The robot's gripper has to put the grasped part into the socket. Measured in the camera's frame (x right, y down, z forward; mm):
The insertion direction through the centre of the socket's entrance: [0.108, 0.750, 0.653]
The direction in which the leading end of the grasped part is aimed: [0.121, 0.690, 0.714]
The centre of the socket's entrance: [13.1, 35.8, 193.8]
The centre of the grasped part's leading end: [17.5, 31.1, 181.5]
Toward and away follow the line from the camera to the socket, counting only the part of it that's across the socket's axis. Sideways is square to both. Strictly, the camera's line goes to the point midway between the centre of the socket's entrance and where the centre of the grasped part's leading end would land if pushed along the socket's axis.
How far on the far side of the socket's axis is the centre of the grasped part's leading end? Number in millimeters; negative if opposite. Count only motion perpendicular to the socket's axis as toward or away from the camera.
-6.2

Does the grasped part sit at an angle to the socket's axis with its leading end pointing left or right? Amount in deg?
1° right

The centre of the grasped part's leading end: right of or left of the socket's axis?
Right

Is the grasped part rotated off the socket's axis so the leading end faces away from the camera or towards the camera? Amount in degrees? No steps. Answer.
5° away
